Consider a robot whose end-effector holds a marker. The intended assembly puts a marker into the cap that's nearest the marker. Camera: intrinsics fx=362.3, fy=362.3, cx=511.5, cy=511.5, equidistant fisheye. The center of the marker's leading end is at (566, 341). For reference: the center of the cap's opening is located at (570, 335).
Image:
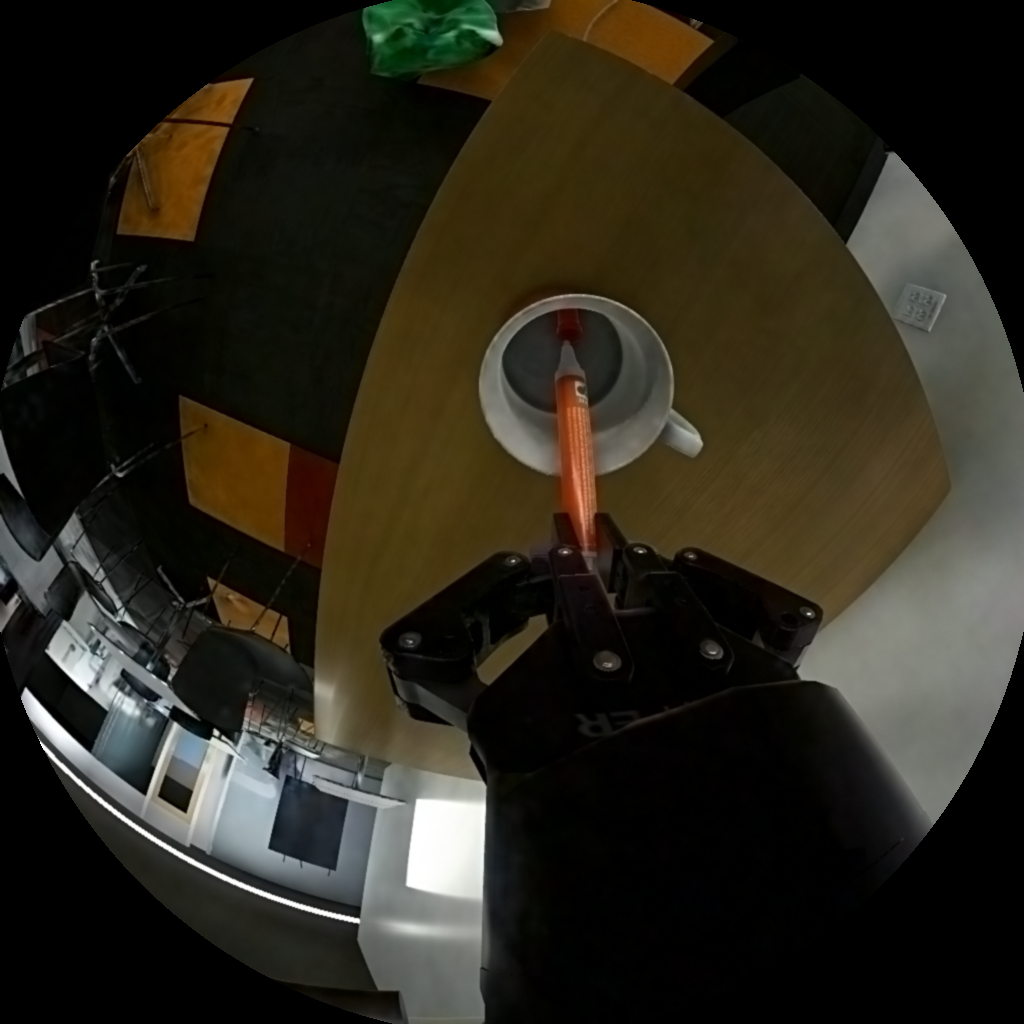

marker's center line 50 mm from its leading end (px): (573, 414)
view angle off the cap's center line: 50°
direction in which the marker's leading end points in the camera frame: [0.00, -0.97, 0.24]
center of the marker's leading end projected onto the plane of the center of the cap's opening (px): (565, 333)
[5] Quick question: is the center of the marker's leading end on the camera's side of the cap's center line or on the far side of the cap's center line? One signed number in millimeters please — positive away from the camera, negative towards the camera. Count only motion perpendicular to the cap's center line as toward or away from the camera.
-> -2
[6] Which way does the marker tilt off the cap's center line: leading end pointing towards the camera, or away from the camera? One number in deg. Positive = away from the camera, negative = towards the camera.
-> 1
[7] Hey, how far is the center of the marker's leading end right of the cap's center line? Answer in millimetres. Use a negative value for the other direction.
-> -2
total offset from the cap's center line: 3 mm
